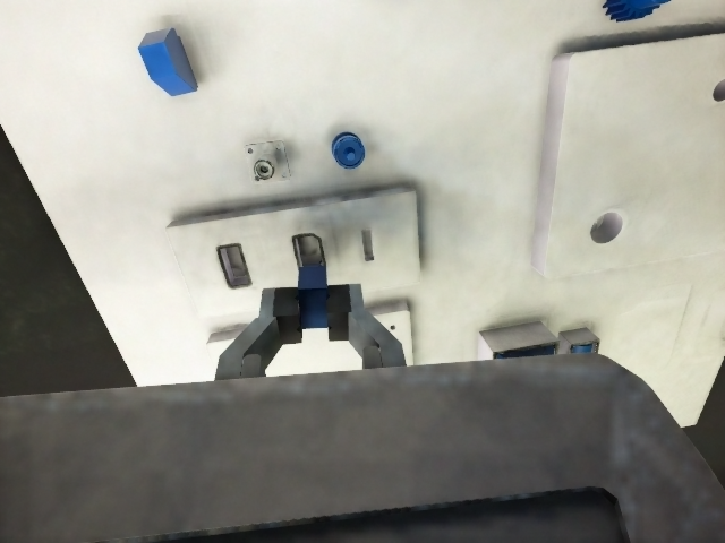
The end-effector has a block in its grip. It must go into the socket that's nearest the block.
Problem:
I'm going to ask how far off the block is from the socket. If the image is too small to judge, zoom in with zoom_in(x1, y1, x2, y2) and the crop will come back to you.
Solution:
zoom_in(230, 210, 360, 340)
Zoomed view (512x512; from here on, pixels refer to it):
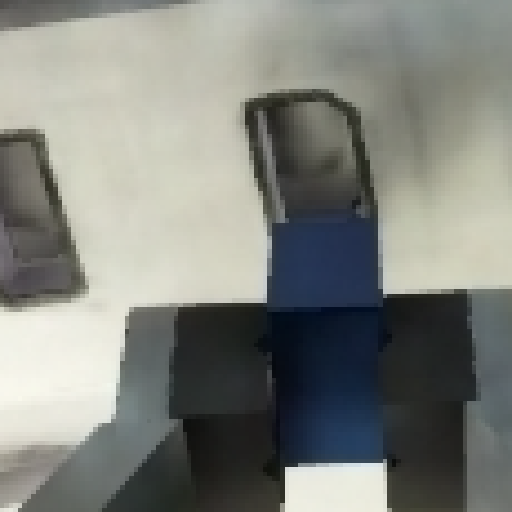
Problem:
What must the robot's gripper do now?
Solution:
Swing the block's tail end 7 degrees toward the viewer, pivoting on its leading end. Turn it 7 degrees anticlockwise, as seen from its tail end. Move the block 2.0 mm to the left and 5.2 mm toward the viewer. Then guide it straight in.
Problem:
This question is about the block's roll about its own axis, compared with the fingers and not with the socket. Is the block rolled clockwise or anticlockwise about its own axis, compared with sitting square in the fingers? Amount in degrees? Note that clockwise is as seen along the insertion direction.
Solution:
Clockwise, 1 degree
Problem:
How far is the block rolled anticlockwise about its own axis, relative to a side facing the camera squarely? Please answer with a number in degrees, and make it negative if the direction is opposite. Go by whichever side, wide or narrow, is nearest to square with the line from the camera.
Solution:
3
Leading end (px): (330, 267)
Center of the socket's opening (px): (314, 178)
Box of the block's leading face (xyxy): [291, 208, 367, 324]
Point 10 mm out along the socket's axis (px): (313, 212)
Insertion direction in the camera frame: [-0.12, -0.44, 0.89]
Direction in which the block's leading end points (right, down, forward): [-0.11, -0.54, 0.83]
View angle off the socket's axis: 24 degrees
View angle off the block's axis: 34 degrees
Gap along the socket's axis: 14.1 mm
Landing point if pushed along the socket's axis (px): (330, 216)
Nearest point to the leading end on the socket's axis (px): (313, 227)
